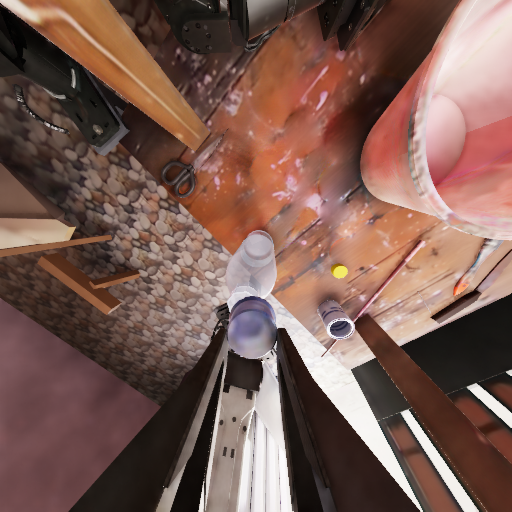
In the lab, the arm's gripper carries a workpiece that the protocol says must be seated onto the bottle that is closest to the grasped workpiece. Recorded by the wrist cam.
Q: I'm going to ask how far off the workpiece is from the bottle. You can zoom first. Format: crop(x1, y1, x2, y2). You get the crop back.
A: crop(190, 270, 290, 370)
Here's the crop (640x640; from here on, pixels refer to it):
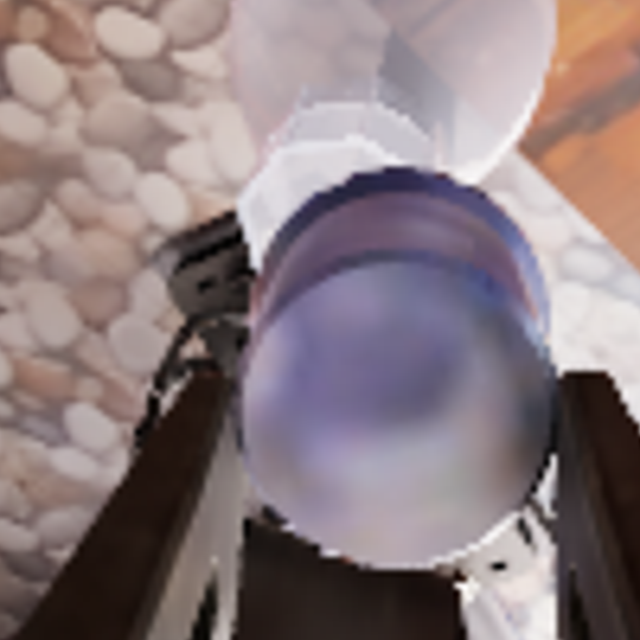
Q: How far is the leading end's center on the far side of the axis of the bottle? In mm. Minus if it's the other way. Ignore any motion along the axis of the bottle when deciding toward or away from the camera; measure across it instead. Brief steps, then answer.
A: Leading end at (400, 312), bottle at (342, 227)
Gap along the axis ≈ 16.3 mm
Pushed straight on, it lands at (412, 222)
Its miss has a component of 19.3 px toward the camera
Scale that way ≈ 6.58 px/mm
Offset = 19.3 / 6.58 = 2.9 mm
Final answer: -2.9
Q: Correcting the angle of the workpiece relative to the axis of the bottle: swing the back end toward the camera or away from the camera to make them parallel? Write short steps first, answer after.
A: If it were straight, the workpiece would be seen about 41° from end-on
It's seen about 25° from end-on
Its back end leans 41 - 25 = 16° toward the camera, so its leading end points away from the camera
Final answer: away
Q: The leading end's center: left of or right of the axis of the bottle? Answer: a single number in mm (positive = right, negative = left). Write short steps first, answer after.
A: Leading end at (400, 312), bottle at (342, 227)
Gap along the axis ≈ 16.3 mm
Pushed straight on, it lands at (412, 222)
Its miss has a component of 68.5 px right
Scale that way ≈ 7.81 px/mm
Offset = 68.5 / 7.81 = 8.8 mm
Final answer: 8.8
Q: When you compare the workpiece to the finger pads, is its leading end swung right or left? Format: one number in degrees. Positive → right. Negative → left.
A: 0
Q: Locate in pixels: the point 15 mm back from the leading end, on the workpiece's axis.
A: (397, 385)
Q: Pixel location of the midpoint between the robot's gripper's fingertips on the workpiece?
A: (399, 409)
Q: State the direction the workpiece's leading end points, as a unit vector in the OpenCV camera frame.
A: [-0.01, -0.04, 1.00]
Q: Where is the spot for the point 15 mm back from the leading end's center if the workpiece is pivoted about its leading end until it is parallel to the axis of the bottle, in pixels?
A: (384, 422)
